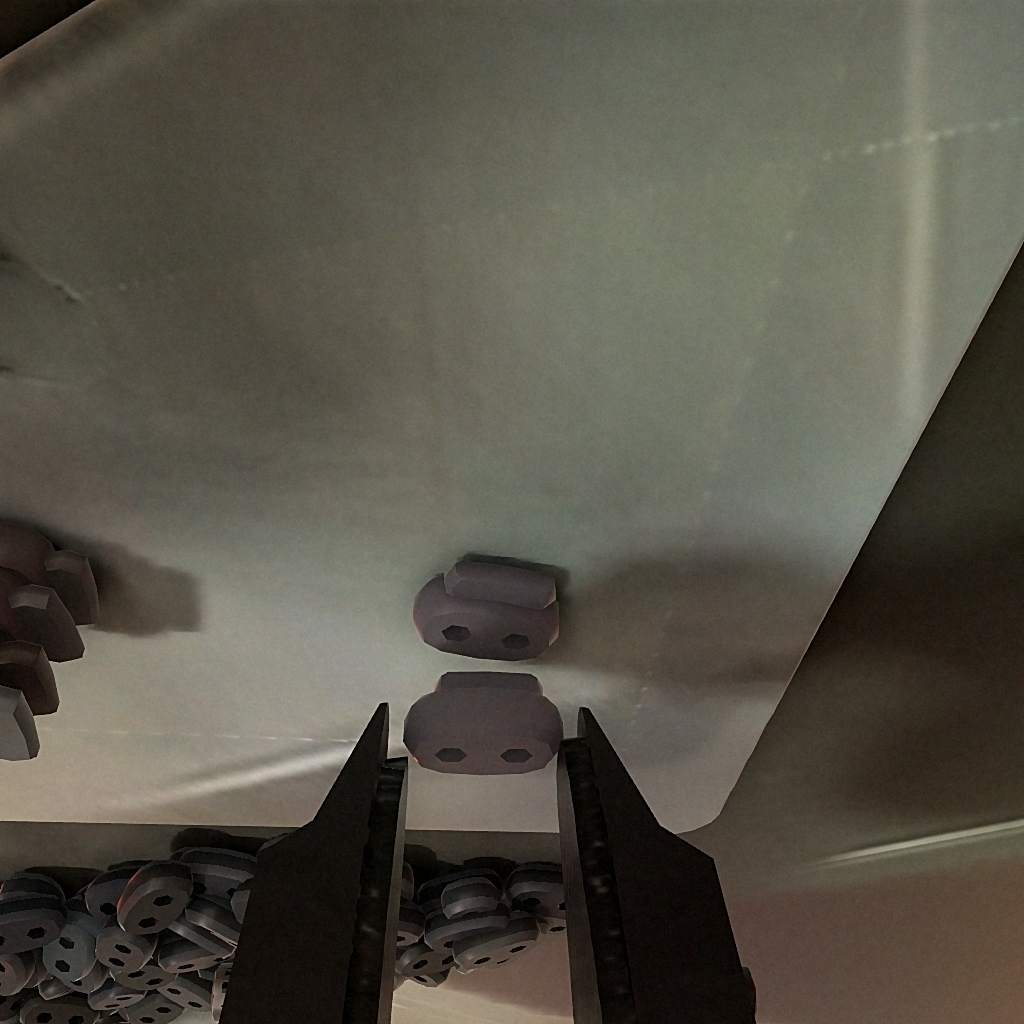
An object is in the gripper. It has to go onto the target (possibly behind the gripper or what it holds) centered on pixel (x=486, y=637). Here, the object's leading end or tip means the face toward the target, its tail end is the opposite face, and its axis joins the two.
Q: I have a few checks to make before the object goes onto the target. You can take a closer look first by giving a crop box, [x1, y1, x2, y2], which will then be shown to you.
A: [370, 540, 640, 810]
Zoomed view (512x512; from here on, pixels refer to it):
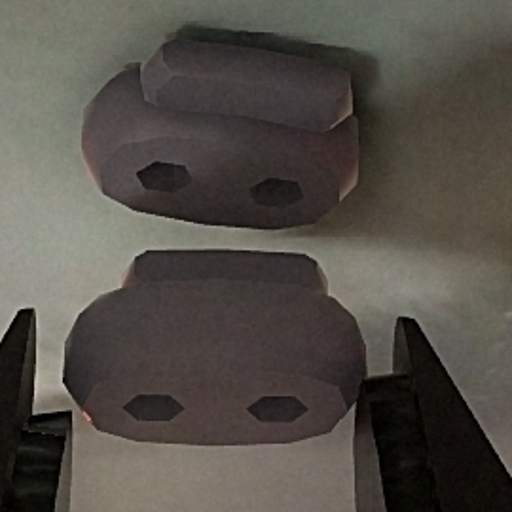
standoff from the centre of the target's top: 10.8 mm
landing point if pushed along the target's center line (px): [218, 198]
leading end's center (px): [216, 320]
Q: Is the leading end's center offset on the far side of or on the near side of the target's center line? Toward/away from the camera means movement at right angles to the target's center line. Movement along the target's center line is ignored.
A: far side
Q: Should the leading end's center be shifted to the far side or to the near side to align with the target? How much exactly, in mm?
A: 2.0 mm to the near side
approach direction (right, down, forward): [0.00, -0.77, 0.64]
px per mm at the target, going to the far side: 7.0
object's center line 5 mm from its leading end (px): [215, 381]
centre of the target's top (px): [220, 184]
